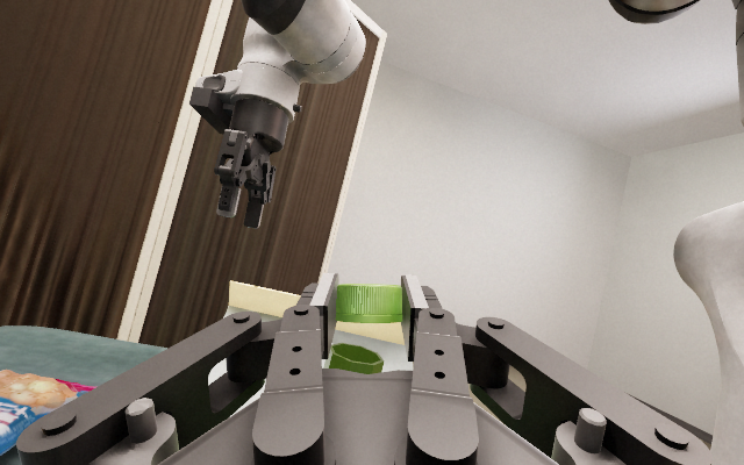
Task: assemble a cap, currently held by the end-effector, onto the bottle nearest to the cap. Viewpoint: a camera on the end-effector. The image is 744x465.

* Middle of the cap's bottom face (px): (368, 320)
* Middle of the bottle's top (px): (356, 353)
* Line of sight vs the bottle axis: 73°
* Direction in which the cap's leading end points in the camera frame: [-0.02, 0.98, -0.18]
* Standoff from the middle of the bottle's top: 14.1 mm
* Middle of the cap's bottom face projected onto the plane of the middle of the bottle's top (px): (361, 351)
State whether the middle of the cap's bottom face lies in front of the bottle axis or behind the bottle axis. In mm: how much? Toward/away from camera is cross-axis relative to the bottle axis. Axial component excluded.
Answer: 4.3 mm behind
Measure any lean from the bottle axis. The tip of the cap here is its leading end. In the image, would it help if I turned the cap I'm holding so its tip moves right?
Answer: No
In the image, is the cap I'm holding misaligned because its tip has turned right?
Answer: Yes
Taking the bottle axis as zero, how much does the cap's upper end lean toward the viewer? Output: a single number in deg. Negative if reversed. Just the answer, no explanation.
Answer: -7
